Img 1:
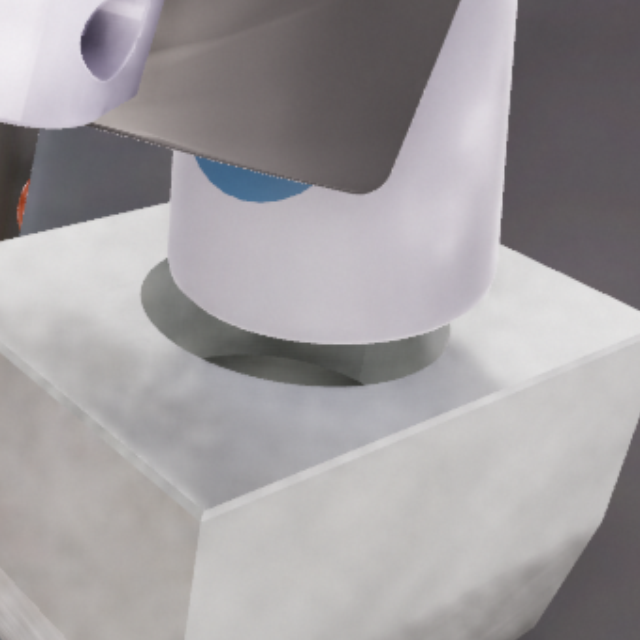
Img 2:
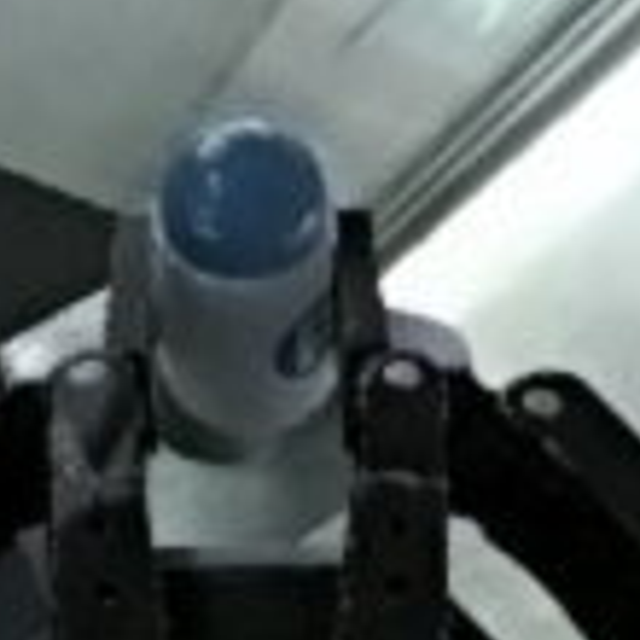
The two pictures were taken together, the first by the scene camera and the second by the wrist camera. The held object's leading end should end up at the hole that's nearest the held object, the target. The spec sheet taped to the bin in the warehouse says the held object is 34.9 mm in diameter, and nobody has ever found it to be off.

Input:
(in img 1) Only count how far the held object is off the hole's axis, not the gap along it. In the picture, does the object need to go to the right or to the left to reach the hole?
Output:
It needs to go to the left.
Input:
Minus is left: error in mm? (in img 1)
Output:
3 mm
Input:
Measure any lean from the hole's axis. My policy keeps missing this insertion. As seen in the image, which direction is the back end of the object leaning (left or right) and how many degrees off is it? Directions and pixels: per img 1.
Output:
Left, 5.9 degrees
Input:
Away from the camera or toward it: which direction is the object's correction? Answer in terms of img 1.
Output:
Away from the camera.
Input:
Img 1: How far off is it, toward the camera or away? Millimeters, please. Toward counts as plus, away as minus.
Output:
+4 mm
